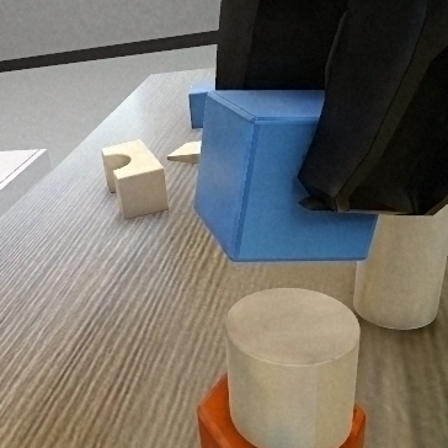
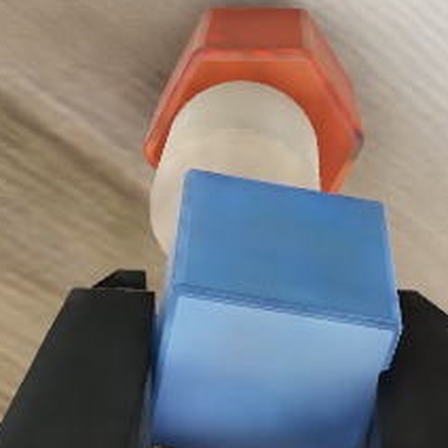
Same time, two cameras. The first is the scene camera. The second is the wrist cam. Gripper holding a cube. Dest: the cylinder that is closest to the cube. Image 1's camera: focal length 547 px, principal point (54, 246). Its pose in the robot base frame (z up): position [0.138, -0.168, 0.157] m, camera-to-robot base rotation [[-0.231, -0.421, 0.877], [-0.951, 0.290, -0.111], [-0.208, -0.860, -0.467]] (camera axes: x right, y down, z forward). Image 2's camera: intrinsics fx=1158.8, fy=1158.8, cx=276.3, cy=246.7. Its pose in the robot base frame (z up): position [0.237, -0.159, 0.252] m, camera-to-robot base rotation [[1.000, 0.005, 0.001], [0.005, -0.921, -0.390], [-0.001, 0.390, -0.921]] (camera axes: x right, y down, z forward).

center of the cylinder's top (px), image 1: (289, 321)
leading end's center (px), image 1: (270, 233)
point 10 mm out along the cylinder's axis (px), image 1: (288, 286)
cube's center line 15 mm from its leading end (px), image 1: (283, 168)
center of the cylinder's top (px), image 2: (235, 211)
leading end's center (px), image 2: (268, 259)
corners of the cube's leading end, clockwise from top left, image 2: (185, 164), (387, 199), (341, 344), (156, 315)
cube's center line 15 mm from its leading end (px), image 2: (267, 322)
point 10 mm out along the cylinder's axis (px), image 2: (233, 234)
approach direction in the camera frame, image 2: [0.00, -0.39, 0.92]
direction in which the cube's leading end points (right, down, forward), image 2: [0.00, -0.58, 0.81]
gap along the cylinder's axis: 21.2 mm
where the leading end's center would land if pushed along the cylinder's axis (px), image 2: (269, 208)
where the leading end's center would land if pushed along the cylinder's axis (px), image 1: (272, 309)

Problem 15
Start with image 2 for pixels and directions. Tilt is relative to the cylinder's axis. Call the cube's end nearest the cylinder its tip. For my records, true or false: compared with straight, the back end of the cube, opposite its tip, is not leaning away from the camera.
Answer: False

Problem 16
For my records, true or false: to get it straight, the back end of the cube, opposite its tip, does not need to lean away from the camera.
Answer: True

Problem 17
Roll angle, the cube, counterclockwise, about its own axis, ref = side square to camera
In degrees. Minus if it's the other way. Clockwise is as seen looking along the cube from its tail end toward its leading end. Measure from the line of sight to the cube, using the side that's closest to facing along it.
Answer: -11

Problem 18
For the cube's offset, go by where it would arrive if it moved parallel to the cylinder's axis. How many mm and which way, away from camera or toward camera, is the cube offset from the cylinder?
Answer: 0.9 mm toward the camera.

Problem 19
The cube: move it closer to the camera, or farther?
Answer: Farther

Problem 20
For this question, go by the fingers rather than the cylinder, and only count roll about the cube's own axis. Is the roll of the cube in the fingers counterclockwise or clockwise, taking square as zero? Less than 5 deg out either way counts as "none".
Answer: clockwise

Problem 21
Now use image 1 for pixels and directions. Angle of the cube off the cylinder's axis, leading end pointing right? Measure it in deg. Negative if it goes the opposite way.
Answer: -10

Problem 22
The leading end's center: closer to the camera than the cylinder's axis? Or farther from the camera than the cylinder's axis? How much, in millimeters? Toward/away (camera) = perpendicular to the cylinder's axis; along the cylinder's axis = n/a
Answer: 4.5 mm farther

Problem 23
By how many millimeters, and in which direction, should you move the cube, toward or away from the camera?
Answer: 4.5 mm toward the camera

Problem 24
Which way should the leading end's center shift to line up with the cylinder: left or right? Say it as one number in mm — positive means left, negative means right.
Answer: -3.5

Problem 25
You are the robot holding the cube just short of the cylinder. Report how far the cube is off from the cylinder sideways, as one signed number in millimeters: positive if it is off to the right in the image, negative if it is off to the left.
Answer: -3.5 mm
